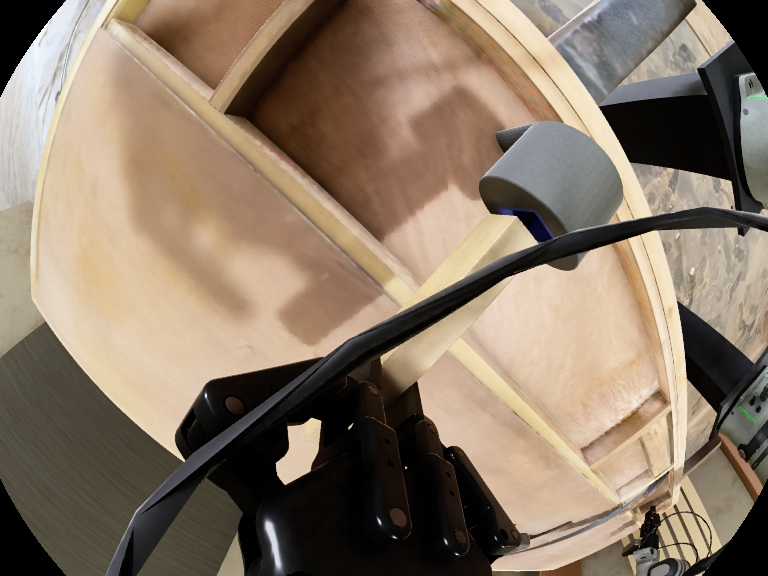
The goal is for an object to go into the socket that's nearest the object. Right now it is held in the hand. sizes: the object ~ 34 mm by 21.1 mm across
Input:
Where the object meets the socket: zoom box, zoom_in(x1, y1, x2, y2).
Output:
zoom_in(350, 170, 600, 420)
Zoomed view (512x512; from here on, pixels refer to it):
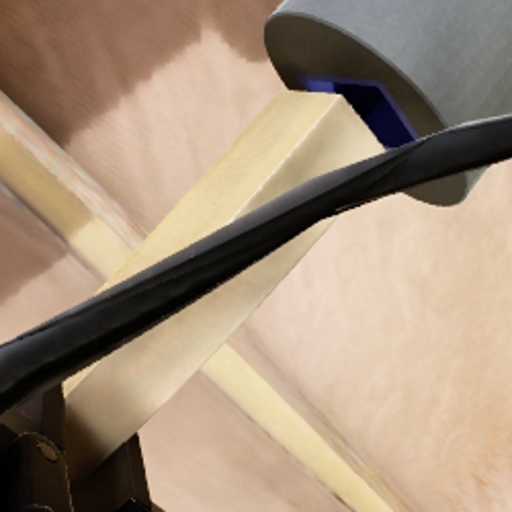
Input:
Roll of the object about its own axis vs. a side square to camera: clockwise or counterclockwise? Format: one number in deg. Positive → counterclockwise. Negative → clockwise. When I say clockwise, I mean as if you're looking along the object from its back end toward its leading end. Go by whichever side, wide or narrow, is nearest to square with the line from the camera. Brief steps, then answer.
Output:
Across its leading end, its midline runs from (307,90) to (354,146)
Square to the camera, that would run from (301,92) to (361,146)
So it's rolled about 25° clockwise
Final answer: -25
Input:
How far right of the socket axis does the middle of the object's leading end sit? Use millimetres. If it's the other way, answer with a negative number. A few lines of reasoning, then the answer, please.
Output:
Leading end at (331,119), socket at (361,114)
Gap along the axis ≈ 5.7 mm
Pushed straight in, it lands at (344,104)
Its miss has a component of 19.3 px left
Scale that way ≈ 3.81 px/mm
Offset = 19.3 / 3.81 = 5.1 mm
Final answer: -5.1
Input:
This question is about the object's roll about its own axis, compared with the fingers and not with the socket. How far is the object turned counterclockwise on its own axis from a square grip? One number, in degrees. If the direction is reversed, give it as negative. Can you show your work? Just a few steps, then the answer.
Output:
Across its leading end, its midline runs from (307,90) to (354,146)
Square in the fingers, that would run from (306,90) to (355,147)
So it's rolled about 2° clockwise
Final answer: -2
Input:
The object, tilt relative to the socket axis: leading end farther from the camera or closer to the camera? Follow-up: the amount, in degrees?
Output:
closer, 1 deg
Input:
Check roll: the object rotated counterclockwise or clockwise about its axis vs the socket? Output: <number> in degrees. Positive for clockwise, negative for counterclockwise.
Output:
-2
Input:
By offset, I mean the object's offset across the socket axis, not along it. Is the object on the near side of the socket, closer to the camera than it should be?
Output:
No
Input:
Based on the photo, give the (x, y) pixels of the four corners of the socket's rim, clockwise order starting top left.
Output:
(303,79), (377,86), (425,156), (348,136)
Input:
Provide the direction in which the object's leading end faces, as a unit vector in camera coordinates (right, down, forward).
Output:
[0.67, -0.74, -0.12]
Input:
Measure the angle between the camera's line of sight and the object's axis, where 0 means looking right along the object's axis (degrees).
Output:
72 deg
